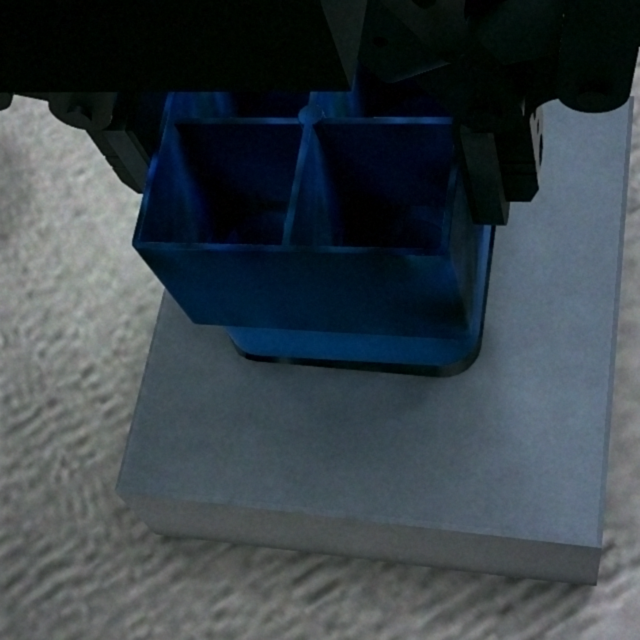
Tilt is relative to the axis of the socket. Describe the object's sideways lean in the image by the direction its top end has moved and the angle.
Left, 4°
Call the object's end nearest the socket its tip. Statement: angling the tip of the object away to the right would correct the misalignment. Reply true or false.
false
